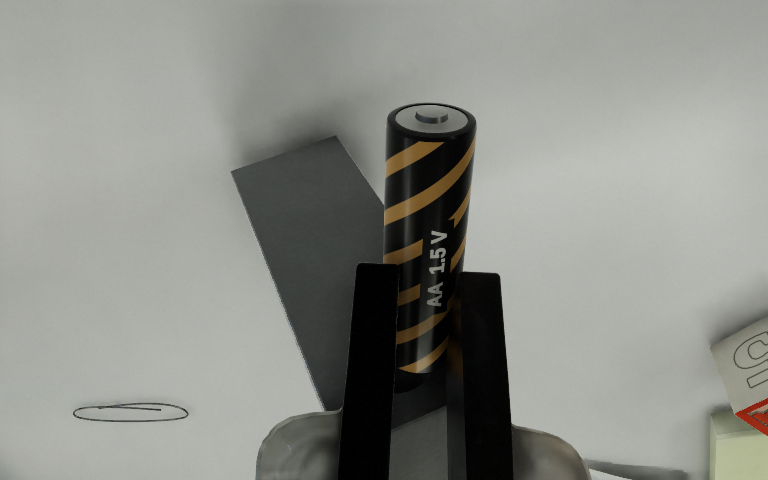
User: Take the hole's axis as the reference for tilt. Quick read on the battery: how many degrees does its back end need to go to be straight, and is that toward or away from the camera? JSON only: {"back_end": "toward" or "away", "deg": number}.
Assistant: {"back_end": "toward", "deg": 7}
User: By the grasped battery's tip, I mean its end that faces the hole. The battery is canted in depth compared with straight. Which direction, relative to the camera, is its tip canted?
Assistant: Toward the camera
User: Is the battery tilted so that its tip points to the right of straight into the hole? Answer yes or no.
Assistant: no
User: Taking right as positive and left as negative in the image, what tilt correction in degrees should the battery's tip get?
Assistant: 10°
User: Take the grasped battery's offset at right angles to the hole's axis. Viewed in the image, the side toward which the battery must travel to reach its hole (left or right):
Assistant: Left
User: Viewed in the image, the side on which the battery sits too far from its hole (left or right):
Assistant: Right
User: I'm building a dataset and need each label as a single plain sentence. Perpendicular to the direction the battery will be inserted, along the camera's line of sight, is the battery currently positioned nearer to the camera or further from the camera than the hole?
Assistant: It is positioned nearer to the camera.
